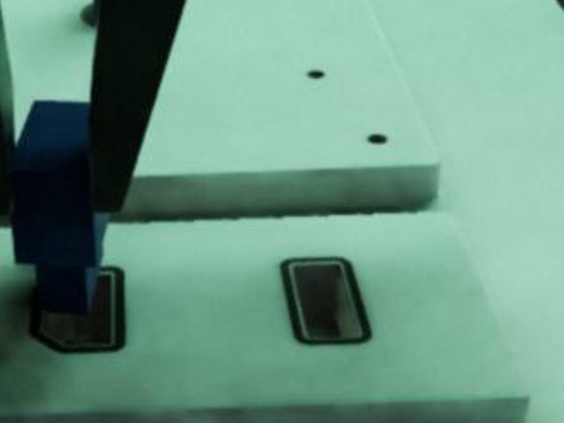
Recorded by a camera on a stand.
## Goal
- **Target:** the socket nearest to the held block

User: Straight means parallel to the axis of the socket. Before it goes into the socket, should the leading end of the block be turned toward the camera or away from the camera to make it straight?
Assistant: toward
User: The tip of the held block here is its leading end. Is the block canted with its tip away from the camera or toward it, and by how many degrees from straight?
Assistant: Tip away from the camera, 2°
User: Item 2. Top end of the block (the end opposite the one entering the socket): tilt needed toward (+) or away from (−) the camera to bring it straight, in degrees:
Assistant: -2°
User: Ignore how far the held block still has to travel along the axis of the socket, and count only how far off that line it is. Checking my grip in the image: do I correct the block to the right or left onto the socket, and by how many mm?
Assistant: Right, 0.8 mm
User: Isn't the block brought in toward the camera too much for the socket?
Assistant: No
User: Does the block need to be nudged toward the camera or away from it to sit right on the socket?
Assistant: Toward it
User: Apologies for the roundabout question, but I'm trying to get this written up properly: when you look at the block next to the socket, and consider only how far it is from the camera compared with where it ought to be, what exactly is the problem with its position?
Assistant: It's too far from the camera
